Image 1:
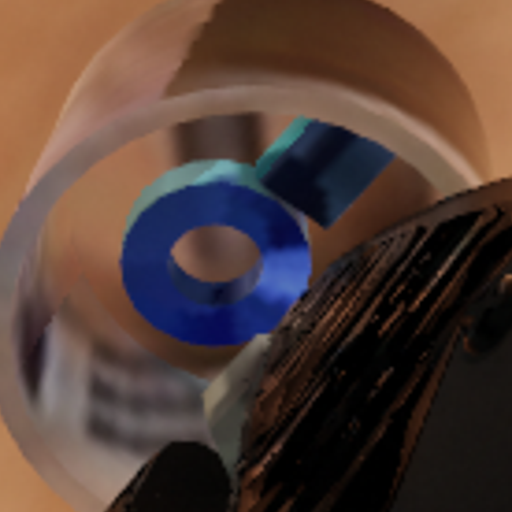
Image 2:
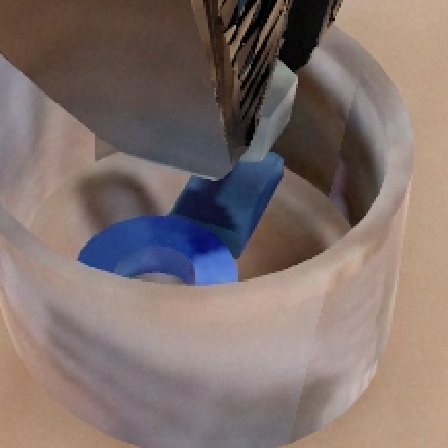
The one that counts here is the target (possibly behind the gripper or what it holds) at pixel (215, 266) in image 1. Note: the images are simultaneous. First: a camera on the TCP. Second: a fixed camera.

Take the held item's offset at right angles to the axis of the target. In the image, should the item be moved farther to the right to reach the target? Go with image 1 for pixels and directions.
No
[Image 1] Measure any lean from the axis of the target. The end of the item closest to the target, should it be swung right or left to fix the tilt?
It should be swung right.
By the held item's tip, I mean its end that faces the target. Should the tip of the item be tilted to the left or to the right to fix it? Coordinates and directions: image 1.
The tip should be tilted to the right.
